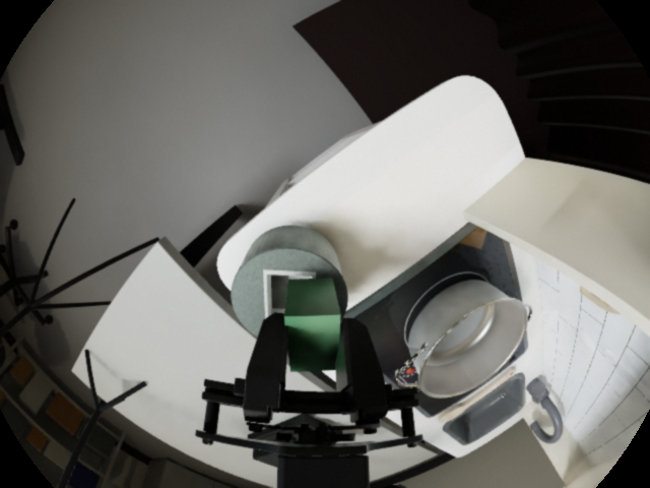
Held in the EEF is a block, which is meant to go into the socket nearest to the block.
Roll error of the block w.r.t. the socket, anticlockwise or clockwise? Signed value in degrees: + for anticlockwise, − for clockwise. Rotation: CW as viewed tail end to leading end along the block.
4
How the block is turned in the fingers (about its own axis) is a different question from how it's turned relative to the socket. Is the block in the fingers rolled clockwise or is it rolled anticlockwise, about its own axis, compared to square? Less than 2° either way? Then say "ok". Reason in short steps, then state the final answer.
Across its leading end, its midline runs from (290, 306) to (332, 305)
Square in the fingers, that would run from (290, 304) to (331, 307)
So it's rolled about 7° anticlockwise
Answer: Anticlockwise
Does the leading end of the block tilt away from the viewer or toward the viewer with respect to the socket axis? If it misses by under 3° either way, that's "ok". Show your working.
Leading end at (311, 306)
30 mm back along its center line: (312, 338)
If it were straight, that would be at (313, 338)
The difference has a component of 0.3 px toward the viewer
At about 1.41 px/mm, that's 0.3 / 1.41 = 0.2 mm
Its tail end leans asin(0.2 / 30) = 0° that way
Answer: ok
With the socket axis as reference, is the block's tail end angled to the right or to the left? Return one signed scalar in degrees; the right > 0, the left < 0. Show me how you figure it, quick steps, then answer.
Leading end at (311, 306)
30 mm back along its center line: (312, 338)
If it were straight, that would be at (313, 338)
The difference has a component of 0.3 px to the left
At about 1.94 px/mm, that's 0.3 / 1.94 = 0.2 mm
Its tail end leans asin(0.2 / 30) = 0° that way
Answer: 0
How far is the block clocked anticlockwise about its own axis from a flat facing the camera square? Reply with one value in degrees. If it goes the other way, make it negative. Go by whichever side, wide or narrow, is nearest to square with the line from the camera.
-1
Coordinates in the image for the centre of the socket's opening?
(288, 303)
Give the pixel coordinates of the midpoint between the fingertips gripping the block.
(313, 323)
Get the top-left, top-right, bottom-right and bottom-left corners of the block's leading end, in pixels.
(288, 279), (332, 277), (331, 329), (292, 330)
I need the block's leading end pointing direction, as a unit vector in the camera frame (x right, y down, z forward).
[-0.08, -0.34, 0.94]
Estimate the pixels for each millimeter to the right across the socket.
1.6
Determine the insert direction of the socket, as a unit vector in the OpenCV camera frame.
[-0.08, -0.35, 0.93]
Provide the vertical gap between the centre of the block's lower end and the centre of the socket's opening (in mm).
4.3 mm
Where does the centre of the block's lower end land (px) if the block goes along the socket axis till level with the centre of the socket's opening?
(310, 302)
